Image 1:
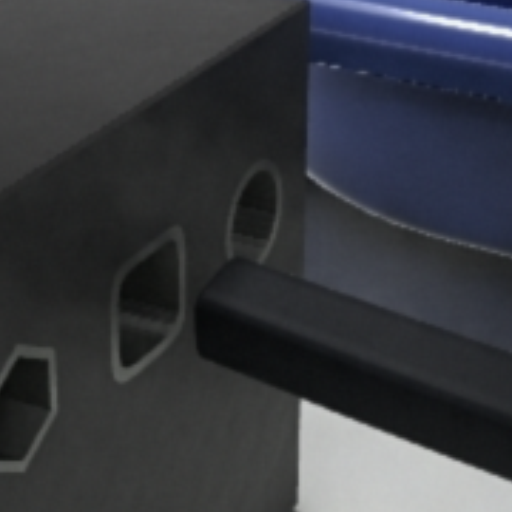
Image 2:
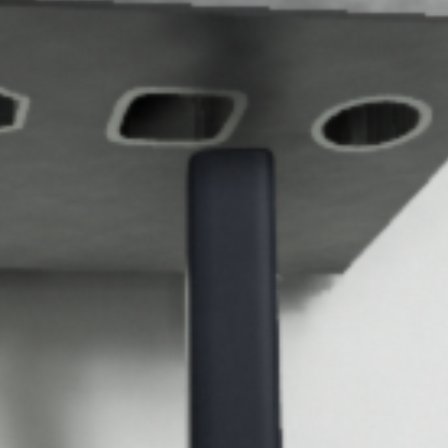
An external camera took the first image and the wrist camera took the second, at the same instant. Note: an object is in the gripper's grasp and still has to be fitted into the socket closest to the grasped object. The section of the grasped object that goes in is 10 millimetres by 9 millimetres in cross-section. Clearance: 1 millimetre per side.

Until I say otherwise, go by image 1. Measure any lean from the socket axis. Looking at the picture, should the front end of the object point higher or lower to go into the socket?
lower

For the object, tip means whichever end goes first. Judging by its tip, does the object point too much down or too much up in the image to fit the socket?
up

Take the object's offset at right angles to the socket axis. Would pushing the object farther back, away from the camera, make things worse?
Yes

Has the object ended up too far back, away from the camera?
Yes

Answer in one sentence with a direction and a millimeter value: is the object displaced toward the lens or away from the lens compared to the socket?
It is displaced 6.8 mm away from the lens.

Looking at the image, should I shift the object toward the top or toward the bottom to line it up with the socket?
Shift it toward the bottom of the image.

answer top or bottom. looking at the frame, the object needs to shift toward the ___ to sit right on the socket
bottom

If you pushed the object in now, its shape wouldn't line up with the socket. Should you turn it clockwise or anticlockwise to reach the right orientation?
Turn it clockwise.

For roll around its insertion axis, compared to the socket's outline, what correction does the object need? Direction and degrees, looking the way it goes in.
Clockwise 9°

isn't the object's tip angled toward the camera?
yes

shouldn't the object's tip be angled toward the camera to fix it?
no
